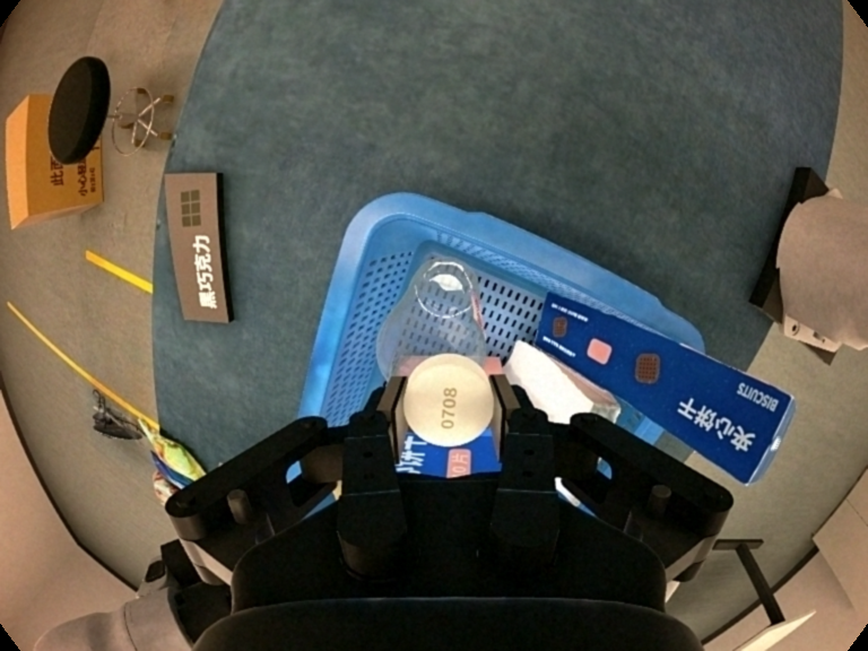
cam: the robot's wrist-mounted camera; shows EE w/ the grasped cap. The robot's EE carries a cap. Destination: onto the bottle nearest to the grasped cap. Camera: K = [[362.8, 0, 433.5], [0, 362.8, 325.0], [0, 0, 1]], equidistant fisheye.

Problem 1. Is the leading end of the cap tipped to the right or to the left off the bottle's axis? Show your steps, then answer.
Leading end at (448, 392)
10 mm back along its center line: (448, 401)
If it were straight, that would be at (447, 404)
The difference has a component of 1.1 px to the right
At about 2.46 px/mm, that's 1.1 / 2.46 = 0.4 mm
Its tail end leans asin(0.4 / 10) = 2° that way, so its leading end points to the left
So: left
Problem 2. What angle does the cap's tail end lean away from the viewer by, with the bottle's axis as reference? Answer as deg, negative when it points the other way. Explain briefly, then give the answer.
Leading end at (448, 392)
10 mm back along its center line: (448, 401)
If it were straight, that would be at (447, 404)
The difference has a component of 2.8 px toward the viewer
At about 2.06 px/mm, that's 2.8 / 2.06 = 1.4 mm
Its tail end leans asin(1.4 / 10) = 8° that way, so its leading end points away from the viewer
So: -8
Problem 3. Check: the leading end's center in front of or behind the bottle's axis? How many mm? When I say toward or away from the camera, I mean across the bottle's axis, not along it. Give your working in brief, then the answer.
Leading end at (448, 392), bottle at (422, 385)
Gap along the axis ≈ 5.2 mm
Pushed straight on, it lands at (449, 386)
Its miss has a component of 3.8 px toward the viewer
Scale that way ≈ 1.93 px/mm
Offset = 3.8 / 1.93 = 2.0 mm
So: 2.0 mm in front
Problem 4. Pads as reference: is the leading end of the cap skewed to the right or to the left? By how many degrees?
0°
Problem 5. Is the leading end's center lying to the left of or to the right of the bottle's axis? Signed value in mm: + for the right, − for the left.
+11.7
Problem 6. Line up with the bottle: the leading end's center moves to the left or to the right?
left
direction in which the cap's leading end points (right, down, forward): [0.03, -0.23, 0.97]
